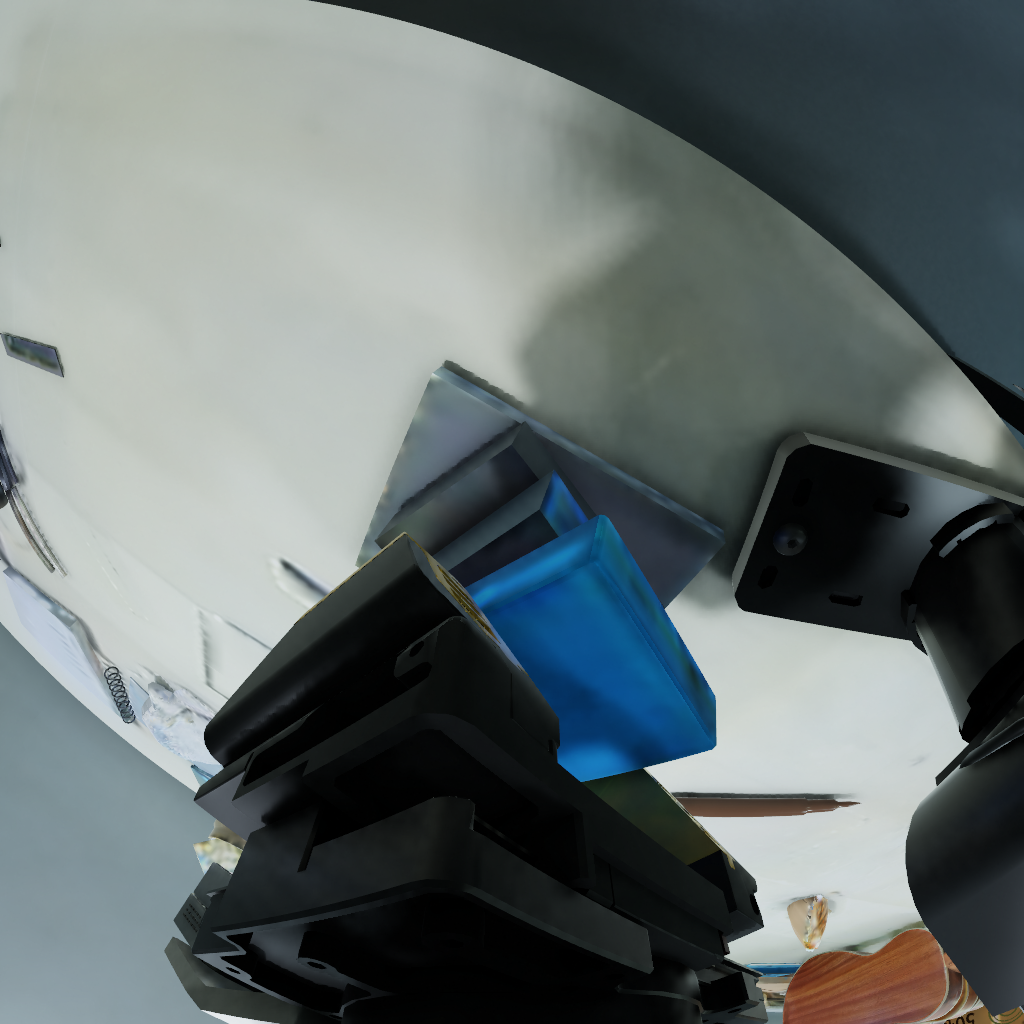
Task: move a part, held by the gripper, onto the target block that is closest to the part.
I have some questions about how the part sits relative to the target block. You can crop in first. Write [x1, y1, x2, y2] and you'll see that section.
[260, 330, 750, 820]
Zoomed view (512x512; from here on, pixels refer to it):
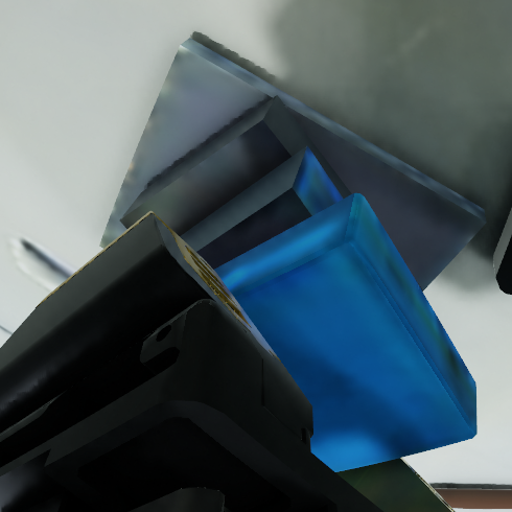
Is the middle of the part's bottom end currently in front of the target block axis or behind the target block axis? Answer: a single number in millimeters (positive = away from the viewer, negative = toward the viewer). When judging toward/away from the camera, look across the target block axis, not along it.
-4.8
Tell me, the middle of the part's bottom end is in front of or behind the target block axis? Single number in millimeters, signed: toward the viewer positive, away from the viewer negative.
4.8
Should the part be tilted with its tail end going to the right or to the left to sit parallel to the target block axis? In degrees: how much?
Right, 1 deg
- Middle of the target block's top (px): (264, 329)
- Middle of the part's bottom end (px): (277, 357)
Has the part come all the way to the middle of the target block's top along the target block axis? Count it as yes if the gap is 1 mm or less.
No
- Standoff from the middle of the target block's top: 13.4 mm
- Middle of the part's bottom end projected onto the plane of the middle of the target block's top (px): (286, 324)
